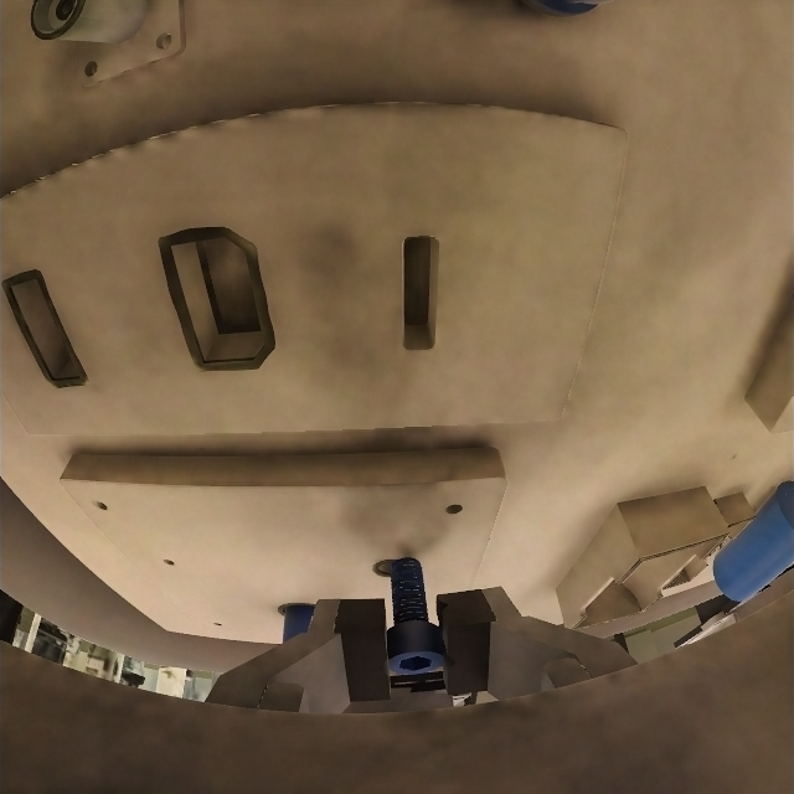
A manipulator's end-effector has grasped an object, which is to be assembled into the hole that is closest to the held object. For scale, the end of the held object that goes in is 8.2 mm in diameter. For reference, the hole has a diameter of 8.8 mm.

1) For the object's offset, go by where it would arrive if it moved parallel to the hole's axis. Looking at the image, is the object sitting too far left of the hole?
No

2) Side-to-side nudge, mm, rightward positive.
-3.0 mm

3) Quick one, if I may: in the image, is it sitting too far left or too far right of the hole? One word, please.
right

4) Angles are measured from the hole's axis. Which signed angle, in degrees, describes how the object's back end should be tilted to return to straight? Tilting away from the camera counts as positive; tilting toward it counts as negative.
+13°

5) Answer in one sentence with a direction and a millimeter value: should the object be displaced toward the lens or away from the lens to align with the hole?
It should be displaced 6.8 mm away from the lens.

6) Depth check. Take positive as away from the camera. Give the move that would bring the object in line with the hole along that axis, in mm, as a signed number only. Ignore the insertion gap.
+6.8

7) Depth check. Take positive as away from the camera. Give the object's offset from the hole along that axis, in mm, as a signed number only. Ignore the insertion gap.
-6.8
